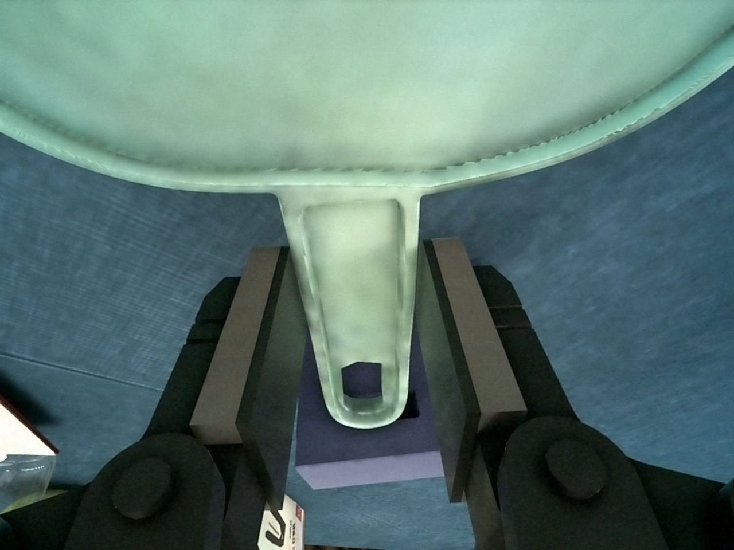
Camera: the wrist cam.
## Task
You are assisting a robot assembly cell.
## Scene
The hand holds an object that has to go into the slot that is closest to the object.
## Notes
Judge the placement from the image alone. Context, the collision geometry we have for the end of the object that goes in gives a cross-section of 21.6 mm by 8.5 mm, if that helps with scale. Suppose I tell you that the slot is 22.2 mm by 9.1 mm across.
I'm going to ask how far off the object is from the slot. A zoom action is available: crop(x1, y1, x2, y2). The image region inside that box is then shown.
crop(250, 250, 500, 500)
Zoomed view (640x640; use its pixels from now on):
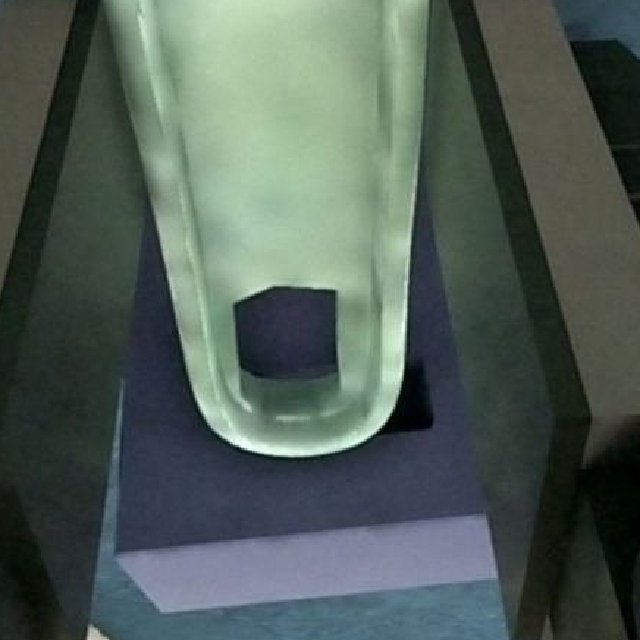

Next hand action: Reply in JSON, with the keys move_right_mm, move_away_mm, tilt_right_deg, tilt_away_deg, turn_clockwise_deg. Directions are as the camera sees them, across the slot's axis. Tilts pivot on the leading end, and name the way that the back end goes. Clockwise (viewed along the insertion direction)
{"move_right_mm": 4.5, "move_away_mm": 2.4, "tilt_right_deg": -6, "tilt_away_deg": -3, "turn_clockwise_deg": -2}
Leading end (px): (300, 424)
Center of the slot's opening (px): (335, 400)
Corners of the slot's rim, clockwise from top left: (240, 375), (424, 353), (435, 428), (242, 450)
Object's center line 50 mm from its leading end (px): (273, 125)
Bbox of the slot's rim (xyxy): [240, 353, 435, 450]
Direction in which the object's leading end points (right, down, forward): [0.05, 0.72, 0.70]
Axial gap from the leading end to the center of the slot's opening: 0.002 m
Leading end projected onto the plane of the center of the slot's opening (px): (303, 432)
